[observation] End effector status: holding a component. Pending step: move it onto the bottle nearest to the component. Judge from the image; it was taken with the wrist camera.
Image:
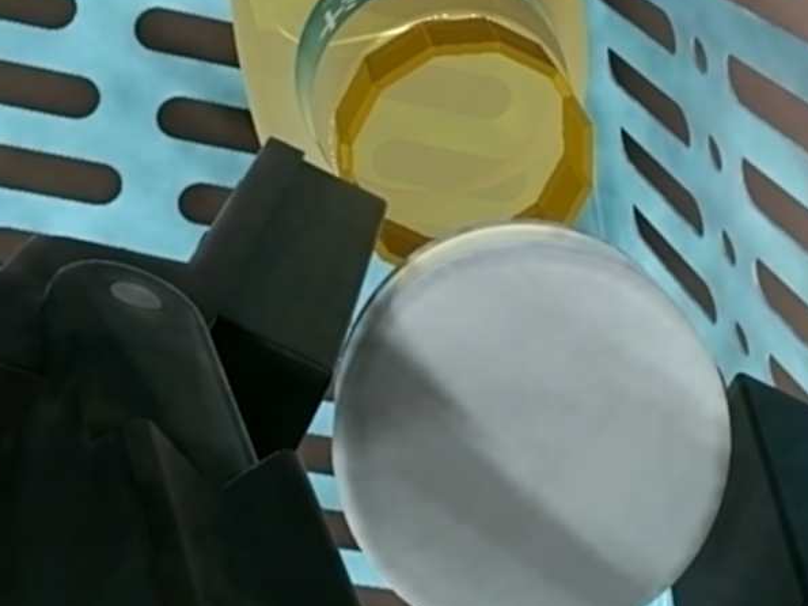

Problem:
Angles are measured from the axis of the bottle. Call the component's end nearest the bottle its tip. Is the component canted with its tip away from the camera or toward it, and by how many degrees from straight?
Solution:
Tip away from the camera, 17°

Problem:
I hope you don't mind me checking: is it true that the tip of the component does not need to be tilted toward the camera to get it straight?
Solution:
No

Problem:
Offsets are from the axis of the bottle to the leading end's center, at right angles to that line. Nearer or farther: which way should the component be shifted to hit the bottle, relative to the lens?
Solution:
Nearer
